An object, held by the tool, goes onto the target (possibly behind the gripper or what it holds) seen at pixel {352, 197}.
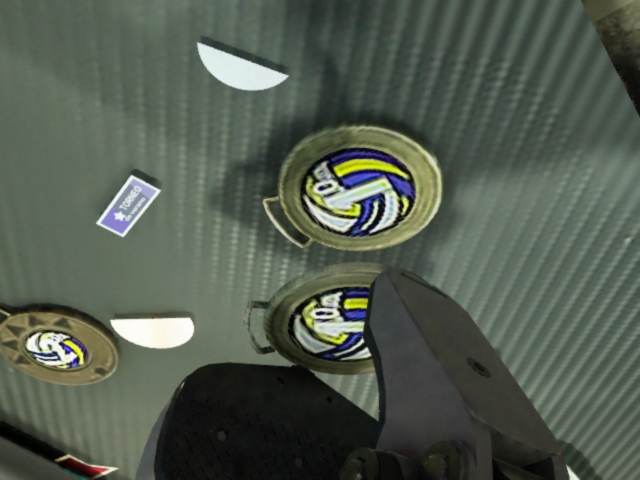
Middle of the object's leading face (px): (343, 320)
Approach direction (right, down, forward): [0.03, -0.69, 0.72]
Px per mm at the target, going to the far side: 3.2
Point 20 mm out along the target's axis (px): (352, 256)
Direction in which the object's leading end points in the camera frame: [-0.03, -0.73, 0.68]
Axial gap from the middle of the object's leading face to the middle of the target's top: 29.6 mm
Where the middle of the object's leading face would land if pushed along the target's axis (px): (344, 228)
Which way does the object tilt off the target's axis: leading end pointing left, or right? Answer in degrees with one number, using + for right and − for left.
-3
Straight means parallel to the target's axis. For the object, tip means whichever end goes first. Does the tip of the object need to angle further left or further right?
Further right
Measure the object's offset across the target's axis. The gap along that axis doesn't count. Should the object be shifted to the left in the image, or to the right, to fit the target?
It should be shifted to the right.
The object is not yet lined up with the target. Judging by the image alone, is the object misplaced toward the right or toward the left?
Toward the left
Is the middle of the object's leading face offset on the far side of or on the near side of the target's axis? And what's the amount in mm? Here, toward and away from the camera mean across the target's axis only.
10.1 mm to the far side
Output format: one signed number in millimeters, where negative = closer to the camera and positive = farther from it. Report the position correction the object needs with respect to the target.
-10.1
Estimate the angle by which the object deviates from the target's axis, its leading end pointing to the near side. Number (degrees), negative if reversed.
3
